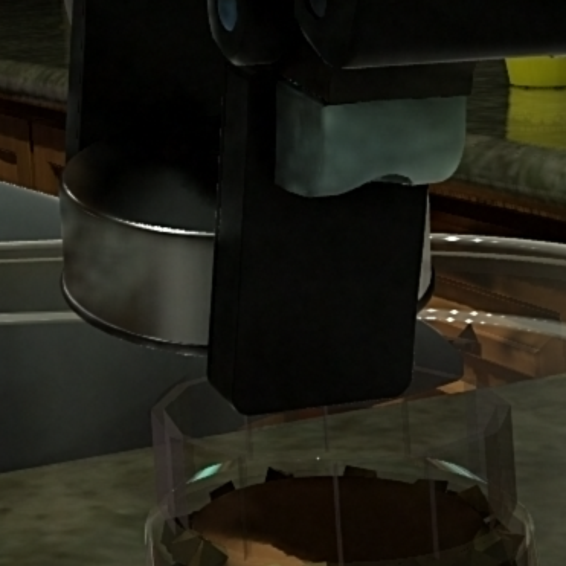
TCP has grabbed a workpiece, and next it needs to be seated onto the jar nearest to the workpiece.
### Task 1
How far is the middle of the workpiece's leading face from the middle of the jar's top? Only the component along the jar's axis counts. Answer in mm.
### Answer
9 mm
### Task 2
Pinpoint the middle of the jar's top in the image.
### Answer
(326, 405)
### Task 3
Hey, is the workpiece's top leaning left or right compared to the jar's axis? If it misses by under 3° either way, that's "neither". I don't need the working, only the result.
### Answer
neither
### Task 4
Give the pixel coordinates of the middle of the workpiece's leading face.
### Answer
(245, 280)
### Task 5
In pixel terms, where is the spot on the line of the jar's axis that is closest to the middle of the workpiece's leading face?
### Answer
(321, 324)
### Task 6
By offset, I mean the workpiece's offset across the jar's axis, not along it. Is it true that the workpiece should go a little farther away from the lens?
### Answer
No
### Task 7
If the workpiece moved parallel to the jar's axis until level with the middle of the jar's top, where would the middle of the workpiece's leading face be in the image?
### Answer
(250, 352)
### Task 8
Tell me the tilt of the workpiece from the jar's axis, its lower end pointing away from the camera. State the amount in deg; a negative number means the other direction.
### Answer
11.3
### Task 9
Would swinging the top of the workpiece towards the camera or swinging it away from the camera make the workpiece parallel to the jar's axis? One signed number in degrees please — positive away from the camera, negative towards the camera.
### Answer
11.3
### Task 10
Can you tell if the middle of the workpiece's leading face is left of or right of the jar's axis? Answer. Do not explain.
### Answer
left
